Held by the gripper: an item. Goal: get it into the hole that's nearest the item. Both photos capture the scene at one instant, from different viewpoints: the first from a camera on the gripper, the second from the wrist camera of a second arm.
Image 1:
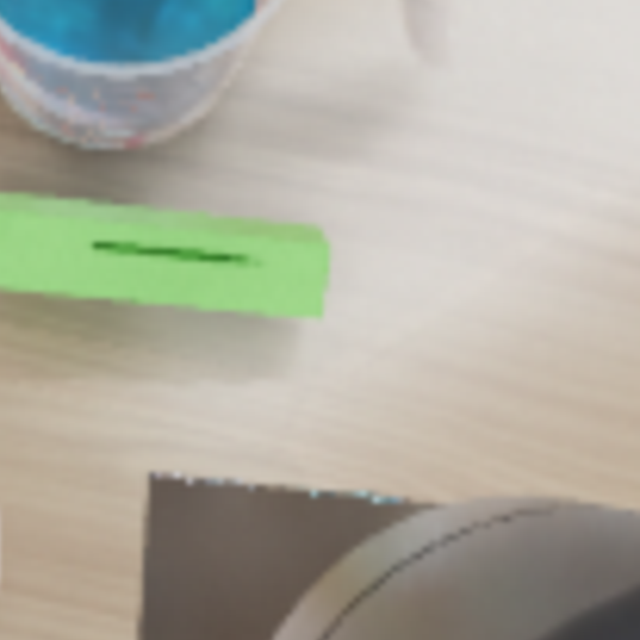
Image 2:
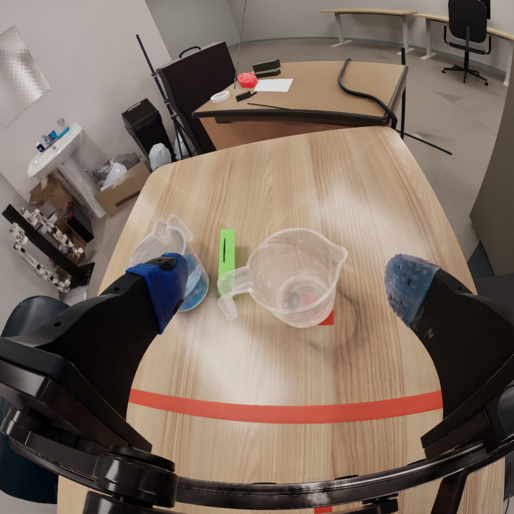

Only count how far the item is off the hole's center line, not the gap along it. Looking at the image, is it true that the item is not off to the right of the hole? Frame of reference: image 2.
Yes
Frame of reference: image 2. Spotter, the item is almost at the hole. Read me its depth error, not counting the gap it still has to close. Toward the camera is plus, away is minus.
-7.5 mm
